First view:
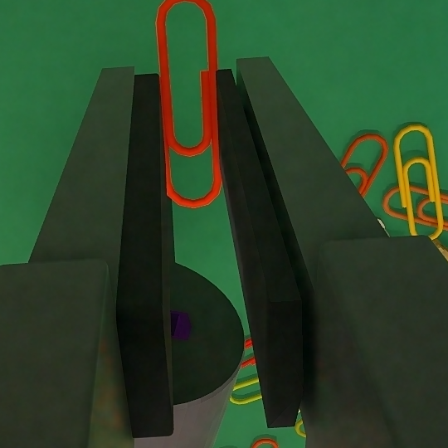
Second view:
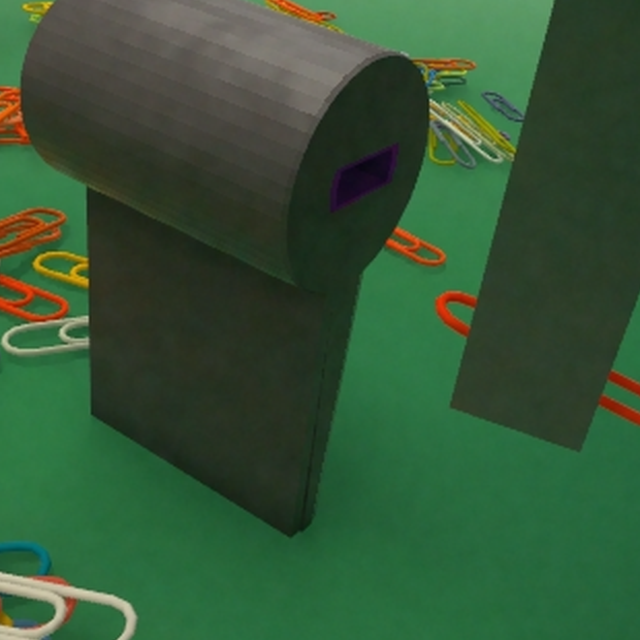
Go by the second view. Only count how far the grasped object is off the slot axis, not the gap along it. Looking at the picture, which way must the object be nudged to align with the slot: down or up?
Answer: Up
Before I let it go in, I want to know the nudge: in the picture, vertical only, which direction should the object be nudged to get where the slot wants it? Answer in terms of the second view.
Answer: Up
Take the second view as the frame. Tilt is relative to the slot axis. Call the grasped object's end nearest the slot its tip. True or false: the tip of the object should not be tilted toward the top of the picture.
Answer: True
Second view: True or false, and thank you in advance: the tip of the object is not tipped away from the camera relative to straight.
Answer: True
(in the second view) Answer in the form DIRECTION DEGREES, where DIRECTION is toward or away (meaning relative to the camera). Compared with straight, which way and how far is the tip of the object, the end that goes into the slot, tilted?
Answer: toward 19
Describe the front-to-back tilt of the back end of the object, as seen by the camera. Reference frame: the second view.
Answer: Leaning away from the camera
